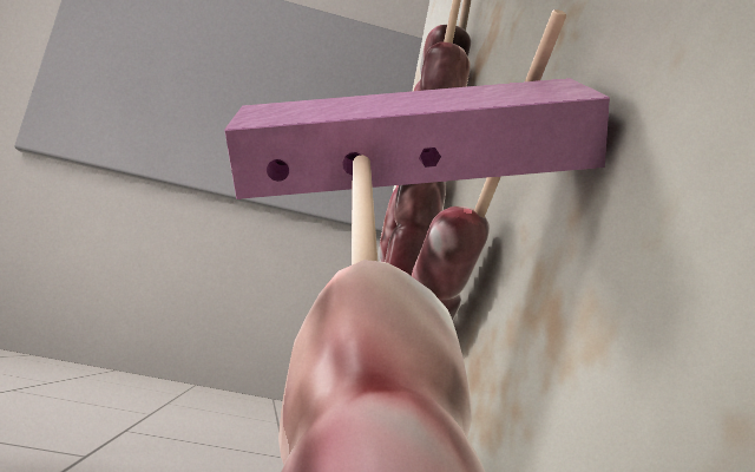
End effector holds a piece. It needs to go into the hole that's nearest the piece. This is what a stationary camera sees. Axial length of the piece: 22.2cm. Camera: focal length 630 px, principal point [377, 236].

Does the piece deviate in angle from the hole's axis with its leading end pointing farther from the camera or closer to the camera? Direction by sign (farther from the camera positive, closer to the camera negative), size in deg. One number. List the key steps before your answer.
Leading end at [361, 163]
50 mm back along its center line: [365, 249]
If it were straight, that would be at [369, 251]
The difference has a component of 2.7 px closer to the camera
At about 5.72 px/mm, that's 2.7 / 5.72 = 0.5 mm
Its rear end leans asin(0.5 / 50) = 1° that way, so its leading end points farther from the camera
Answer: 1

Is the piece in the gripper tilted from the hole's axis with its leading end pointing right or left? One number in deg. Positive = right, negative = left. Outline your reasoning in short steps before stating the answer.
Leading end at [361, 163]
50 mm back along its center line: [365, 249]
If it were straight, that would be at [369, 251]
The difference has a component of 3.2 px left
At about 6.27 px/mm, that's 3.2 / 6.27 = 0.5 mm
Its rear end leans asin(0.5 / 50) = 1° that way, so its leading end points right
Answer: 1

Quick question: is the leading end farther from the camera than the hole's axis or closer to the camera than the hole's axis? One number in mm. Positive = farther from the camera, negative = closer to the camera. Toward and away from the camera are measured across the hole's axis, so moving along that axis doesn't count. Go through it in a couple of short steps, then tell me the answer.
Leading end at [361, 163], hole at [354, 163]
Gap along the axis ≈ 1.2 mm
Pushed straight in, it lands at [361, 161]
Its miss has a component of 1.7 px closer to the camera
Scale that way ≈ 4.12 px/mm
Offset = 1.7 / 4.12 = 0.4 mm
Answer: -0.4

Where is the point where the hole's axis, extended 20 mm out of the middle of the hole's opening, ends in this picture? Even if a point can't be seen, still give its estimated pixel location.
[355, 191]

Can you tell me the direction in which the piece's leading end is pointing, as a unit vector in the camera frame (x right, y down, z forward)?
[-0.04, -0.38, 0.92]

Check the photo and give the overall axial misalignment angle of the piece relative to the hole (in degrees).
1°
